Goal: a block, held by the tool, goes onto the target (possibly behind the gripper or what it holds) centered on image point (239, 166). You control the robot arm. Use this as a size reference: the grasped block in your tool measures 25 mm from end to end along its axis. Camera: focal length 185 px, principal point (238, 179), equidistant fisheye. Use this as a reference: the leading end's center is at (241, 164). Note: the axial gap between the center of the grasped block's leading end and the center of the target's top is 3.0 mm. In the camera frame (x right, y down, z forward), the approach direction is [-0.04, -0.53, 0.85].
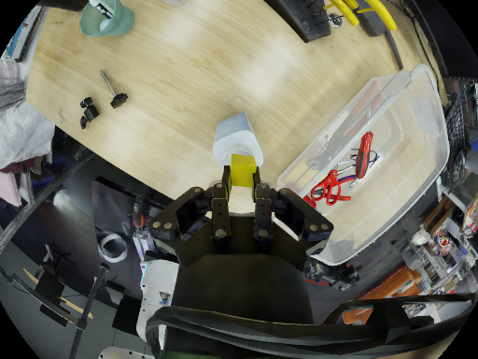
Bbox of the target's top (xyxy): [222, 151, 256, 181]
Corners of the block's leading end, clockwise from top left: (231, 153), (254, 156), (250, 175), (228, 173)
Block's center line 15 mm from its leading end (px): (241, 171)
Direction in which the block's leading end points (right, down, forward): [-0.03, -0.52, 0.85]
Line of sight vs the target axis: 28°
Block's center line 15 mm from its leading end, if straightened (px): (241, 171)
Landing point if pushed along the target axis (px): (241, 163)

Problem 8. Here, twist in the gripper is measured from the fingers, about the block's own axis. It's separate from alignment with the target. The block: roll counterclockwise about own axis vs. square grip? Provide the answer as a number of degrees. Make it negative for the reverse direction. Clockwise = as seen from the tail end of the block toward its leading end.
-8

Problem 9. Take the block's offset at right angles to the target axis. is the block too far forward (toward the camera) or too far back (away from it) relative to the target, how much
too far forward, 4 mm

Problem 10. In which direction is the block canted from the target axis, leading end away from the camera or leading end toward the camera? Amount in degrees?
1° away

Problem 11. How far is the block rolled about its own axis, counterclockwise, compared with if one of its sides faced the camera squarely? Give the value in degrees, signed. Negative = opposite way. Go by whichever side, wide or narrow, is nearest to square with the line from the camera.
-14

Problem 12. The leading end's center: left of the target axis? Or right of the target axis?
Right

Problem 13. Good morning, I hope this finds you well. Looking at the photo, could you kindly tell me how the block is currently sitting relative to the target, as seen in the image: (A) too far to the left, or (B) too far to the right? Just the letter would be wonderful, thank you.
B

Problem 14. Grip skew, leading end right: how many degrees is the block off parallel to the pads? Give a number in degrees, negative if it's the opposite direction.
-2
